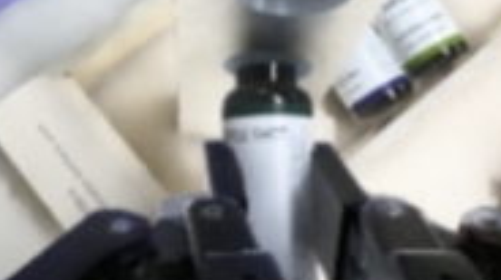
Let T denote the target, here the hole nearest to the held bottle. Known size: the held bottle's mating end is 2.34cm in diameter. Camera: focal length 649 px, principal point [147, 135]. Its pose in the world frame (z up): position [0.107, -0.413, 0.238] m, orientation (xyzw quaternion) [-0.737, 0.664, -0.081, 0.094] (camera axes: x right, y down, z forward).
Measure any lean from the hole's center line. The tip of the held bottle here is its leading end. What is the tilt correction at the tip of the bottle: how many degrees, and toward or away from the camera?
9° away from the camera

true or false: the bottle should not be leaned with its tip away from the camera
false

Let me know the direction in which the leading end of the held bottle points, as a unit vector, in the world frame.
[0.98, 0.11, 0.15]

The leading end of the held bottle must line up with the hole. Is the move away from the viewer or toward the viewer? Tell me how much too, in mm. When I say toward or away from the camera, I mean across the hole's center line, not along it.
Away, 3.4 mm

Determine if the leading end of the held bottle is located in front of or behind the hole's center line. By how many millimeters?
In front, 3.4 mm

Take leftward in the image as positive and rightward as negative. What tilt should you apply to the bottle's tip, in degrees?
-5°

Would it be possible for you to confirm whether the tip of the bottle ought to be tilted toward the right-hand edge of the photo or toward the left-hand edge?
It ought to be tilted toward the right-hand edge.

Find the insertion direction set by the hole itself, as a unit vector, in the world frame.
[1.00, 0.00, 0.00]

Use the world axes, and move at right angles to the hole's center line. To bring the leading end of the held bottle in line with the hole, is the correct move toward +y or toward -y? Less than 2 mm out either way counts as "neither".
neither

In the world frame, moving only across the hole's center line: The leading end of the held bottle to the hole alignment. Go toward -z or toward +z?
-z

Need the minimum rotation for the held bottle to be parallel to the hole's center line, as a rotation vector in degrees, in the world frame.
[0, 9, -6]

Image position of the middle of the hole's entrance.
[267, 67]

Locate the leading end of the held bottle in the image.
[265, 69]

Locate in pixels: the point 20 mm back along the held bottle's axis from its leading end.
[267, 144]

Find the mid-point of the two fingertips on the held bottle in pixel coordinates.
[263, 172]

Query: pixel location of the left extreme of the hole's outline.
[222, 65]

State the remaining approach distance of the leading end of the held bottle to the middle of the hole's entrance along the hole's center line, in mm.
1.7 mm
